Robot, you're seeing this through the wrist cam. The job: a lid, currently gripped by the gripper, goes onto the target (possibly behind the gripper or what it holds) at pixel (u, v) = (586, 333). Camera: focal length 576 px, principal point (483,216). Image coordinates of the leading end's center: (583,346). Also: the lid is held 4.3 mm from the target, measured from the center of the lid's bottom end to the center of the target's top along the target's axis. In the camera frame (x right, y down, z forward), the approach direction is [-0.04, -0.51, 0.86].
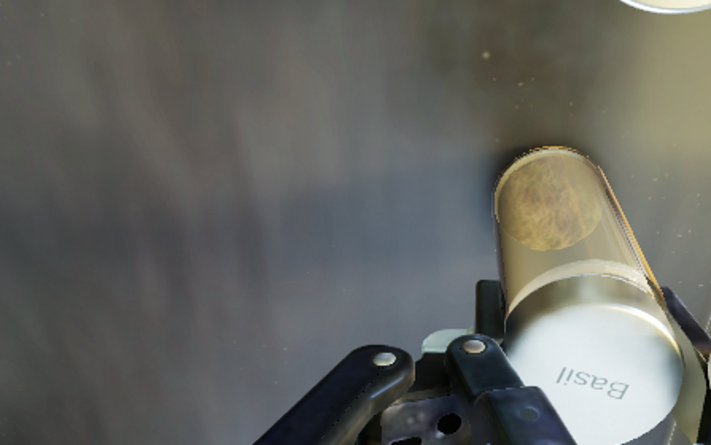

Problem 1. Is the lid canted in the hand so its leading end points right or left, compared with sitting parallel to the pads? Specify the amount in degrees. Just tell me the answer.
Right, 1°
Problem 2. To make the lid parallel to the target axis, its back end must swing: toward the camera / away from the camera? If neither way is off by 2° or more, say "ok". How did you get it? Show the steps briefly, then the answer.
If it were straight, the lid would be seen about 45° from end-on
It's seen about 39° from end-on
Its back end leans 45 - 39 = 6° toward the camera, so its leading end points away from the camera
Answer: Away
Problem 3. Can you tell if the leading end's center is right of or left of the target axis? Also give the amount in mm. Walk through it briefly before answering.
Leading end at (583,346), target at (586,333)
Gap along the axis ≈ 4.3 mm
Pushed straight on, it lands at (580,335)
Its miss has a component of 6.7 px left
Scale that way ≈ 3.81 px/mm
Offset = 6.7 / 3.81 = 1.8 mm
Answer: Left, 1.8 mm
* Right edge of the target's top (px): (667,313)
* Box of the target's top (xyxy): [506, 266, 667, 390]
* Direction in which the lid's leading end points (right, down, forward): [0.00, -0.42, 0.91]
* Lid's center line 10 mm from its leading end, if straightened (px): (591,375)
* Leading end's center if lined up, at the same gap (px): (590,344)
